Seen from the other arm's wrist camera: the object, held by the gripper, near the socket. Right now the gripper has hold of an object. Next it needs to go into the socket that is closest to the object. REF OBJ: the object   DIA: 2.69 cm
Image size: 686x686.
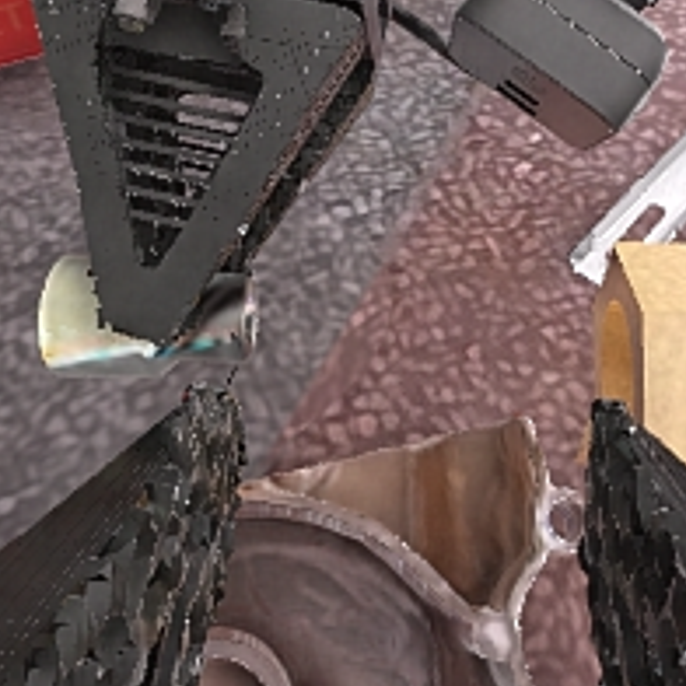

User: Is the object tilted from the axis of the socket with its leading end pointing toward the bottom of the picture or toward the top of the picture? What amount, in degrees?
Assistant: 1° up

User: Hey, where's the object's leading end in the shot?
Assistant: [249, 317]

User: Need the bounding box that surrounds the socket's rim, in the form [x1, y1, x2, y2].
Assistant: [600, 300, 633, 446]

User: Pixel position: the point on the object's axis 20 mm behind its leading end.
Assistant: [162, 315]

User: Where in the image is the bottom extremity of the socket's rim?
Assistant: [617, 446]

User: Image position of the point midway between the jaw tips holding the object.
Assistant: [156, 332]

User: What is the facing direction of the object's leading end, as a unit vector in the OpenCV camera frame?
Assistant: [1.00, 0.01, -0.03]

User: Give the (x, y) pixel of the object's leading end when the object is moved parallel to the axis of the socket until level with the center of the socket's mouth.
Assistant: [616, 327]

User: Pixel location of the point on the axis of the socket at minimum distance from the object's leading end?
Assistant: [248, 360]

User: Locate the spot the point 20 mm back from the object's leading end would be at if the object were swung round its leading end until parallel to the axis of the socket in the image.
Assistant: [162, 314]
